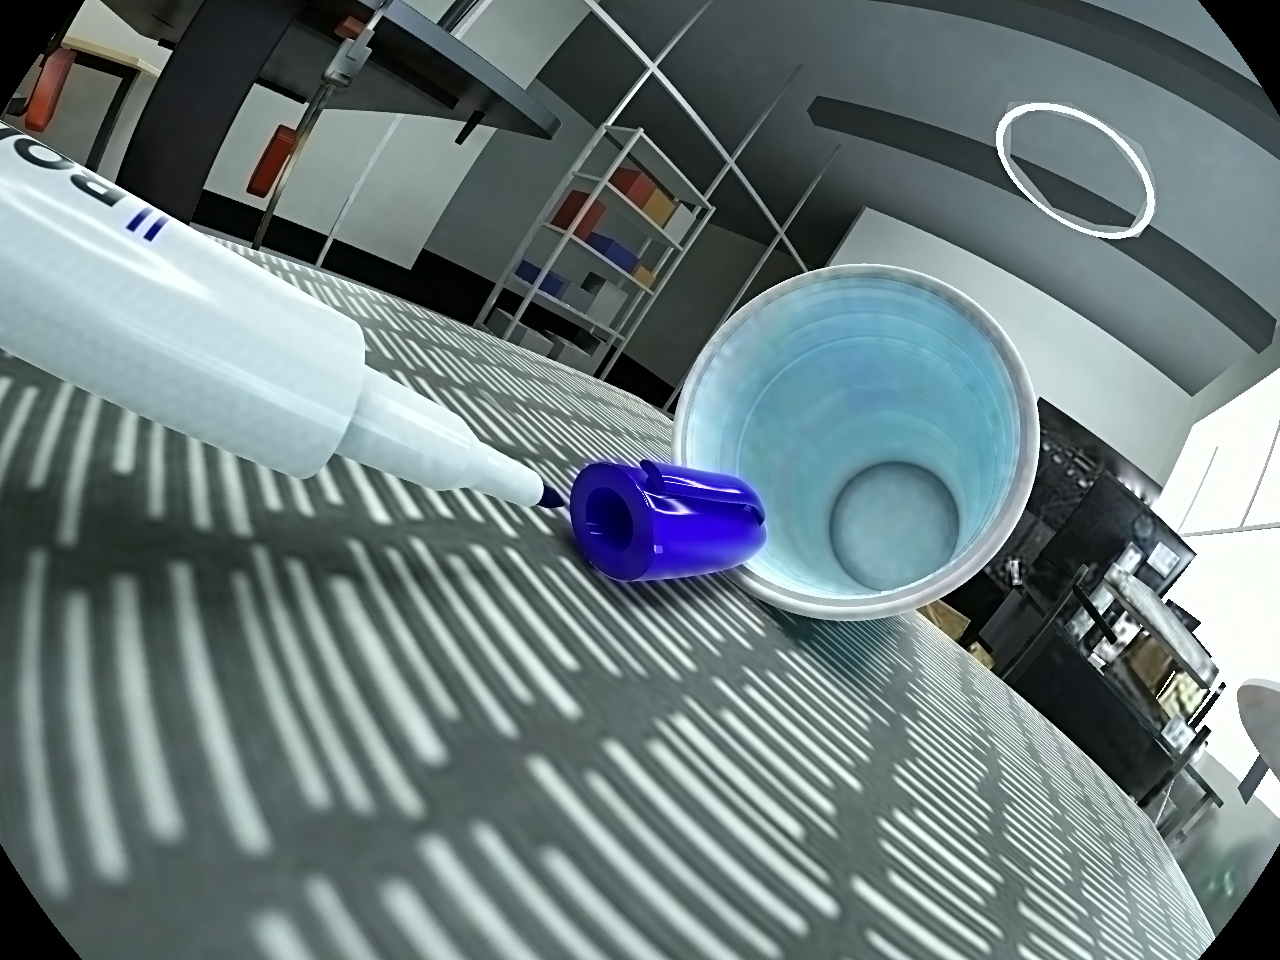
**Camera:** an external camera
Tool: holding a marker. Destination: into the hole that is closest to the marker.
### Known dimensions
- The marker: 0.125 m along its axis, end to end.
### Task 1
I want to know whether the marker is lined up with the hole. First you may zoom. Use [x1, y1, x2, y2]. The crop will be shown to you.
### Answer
[350, 310, 760, 720]
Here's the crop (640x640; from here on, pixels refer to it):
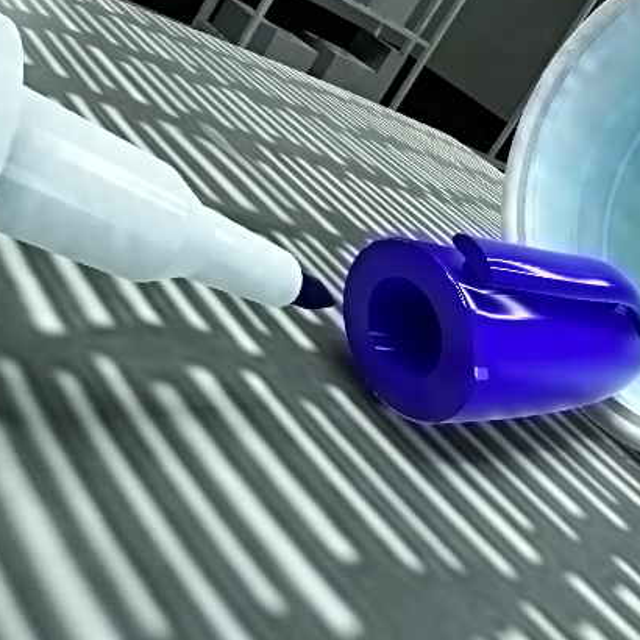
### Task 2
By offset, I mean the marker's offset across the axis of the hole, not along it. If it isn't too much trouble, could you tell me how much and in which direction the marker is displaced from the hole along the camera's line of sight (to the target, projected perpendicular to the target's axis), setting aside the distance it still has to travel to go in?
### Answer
3 mm toward the camera
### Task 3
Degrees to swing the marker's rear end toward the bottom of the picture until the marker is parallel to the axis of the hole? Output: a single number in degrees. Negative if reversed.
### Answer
11
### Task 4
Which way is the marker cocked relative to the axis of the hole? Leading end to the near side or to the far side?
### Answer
Far side
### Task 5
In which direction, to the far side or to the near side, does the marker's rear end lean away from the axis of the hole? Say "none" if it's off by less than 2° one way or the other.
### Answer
Near side
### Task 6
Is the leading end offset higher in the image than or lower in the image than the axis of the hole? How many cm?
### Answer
0.2 cm higher
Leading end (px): (333,302)
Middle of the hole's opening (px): (404,327)
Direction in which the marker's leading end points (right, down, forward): [0.48, 0.29, 0.83]
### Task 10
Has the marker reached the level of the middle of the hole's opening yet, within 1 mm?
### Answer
No
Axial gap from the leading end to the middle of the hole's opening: 1.3 cm
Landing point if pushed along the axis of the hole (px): (427,312)
